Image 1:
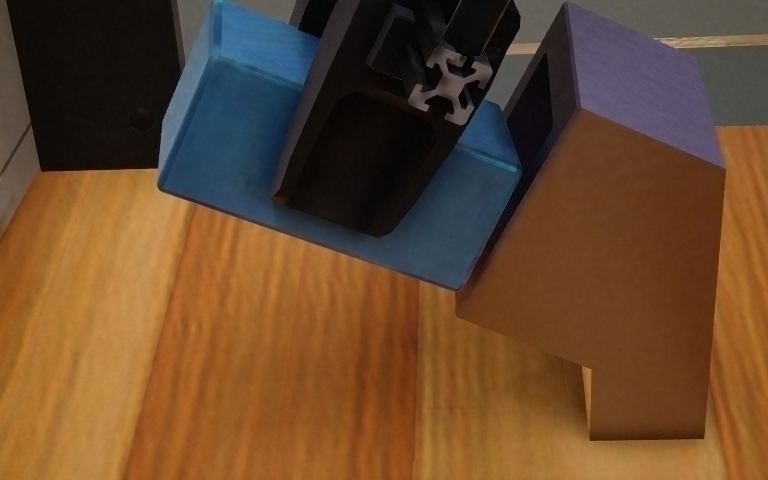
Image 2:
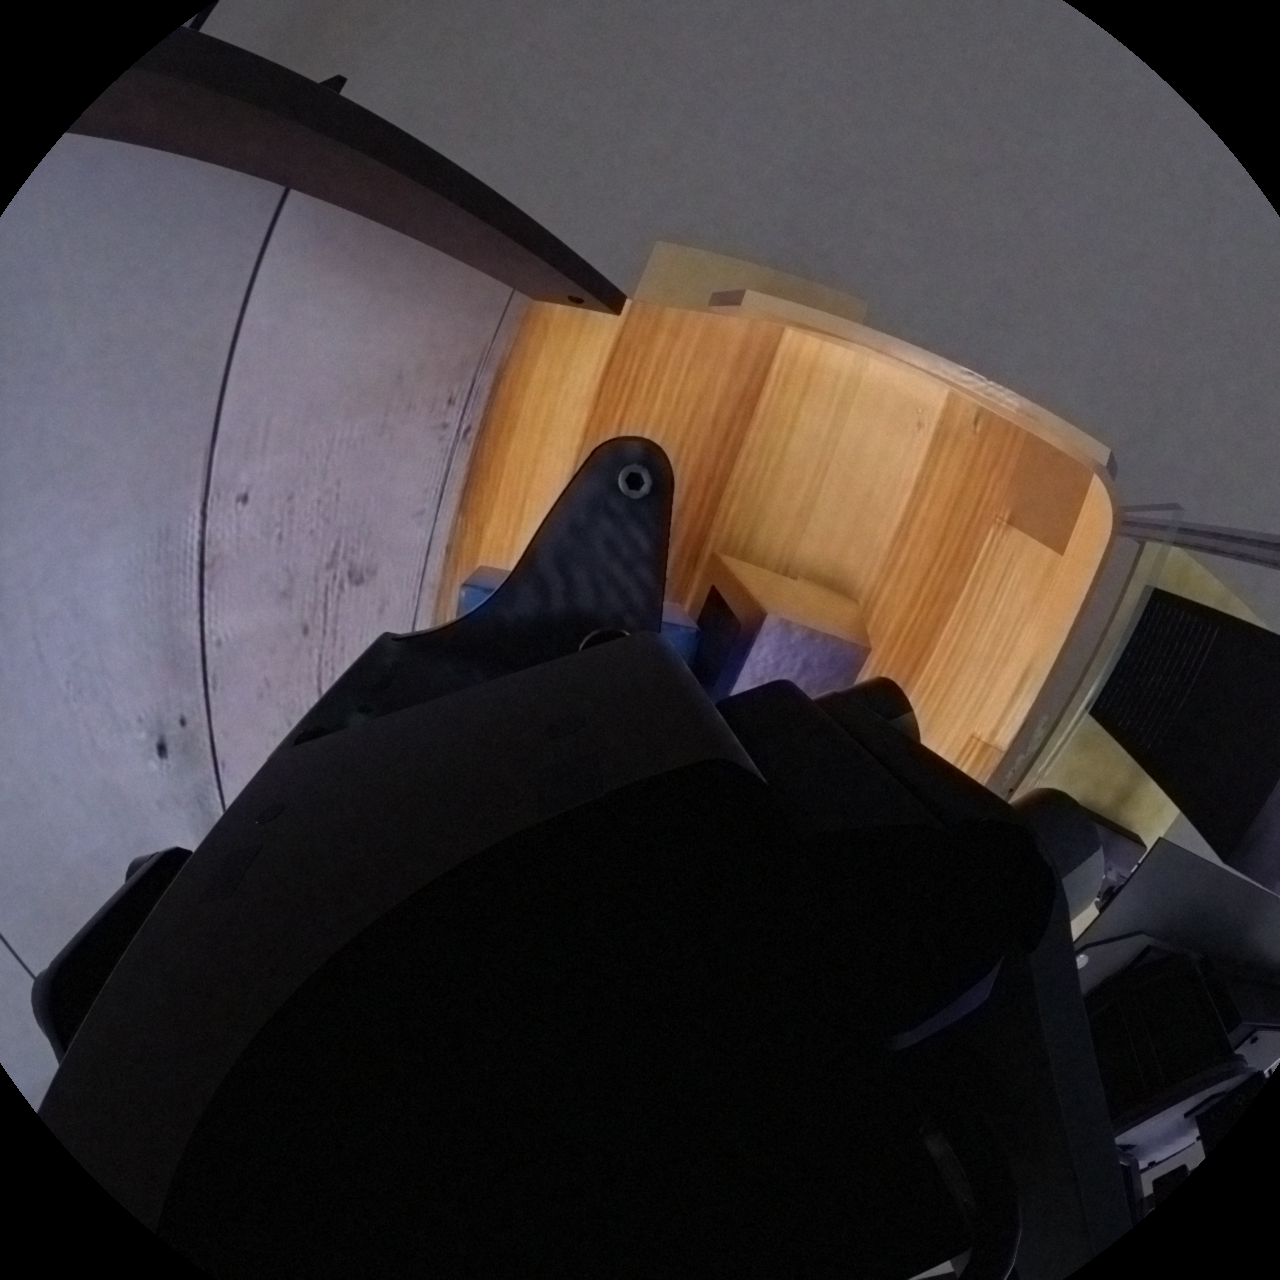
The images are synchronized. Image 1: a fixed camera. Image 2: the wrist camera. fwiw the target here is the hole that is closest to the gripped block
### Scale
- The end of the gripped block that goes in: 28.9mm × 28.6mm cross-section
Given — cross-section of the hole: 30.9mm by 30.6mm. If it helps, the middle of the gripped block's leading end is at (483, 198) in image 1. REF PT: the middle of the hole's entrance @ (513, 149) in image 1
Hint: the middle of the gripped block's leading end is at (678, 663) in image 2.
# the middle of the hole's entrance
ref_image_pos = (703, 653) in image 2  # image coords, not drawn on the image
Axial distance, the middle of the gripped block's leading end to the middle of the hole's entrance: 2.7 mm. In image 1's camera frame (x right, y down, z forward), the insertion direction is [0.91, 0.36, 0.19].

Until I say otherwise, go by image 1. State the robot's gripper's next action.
Swing the gripped block's rear end 4.6 degrees farther from the camera, pivoting on its leading end. Twist it 7.1 degrees clockwise, as seen from its rear end. Shift the gripped block 11.0 mm up in the image and 3.3 mm farther from the camera. Then slide it straight in.

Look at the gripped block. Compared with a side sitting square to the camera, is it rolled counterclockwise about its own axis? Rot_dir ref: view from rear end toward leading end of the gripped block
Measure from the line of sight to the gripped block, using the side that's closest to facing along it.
No

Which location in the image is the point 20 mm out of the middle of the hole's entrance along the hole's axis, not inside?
(420, 111)

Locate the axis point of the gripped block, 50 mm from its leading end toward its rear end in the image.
(241, 110)

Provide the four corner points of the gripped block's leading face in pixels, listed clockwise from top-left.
(504, 105), (528, 169), (460, 296), (442, 224)

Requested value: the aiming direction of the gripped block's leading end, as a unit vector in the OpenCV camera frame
[0.91, 0.32, 0.27]

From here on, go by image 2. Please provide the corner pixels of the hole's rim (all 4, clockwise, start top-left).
(712, 583), (742, 625), (693, 733), (674, 675)

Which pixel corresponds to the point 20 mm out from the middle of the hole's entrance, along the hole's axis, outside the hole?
(632, 633)

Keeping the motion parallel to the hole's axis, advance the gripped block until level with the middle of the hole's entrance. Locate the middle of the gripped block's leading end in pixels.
(687, 665)

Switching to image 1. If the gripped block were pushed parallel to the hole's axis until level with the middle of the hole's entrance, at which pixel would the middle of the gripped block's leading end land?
(495, 203)

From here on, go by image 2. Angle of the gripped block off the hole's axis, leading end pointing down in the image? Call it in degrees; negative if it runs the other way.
-4.7

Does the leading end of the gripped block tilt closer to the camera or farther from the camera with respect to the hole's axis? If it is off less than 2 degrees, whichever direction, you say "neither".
neither

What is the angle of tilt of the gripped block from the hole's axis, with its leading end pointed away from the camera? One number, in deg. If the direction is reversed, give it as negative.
-1.4
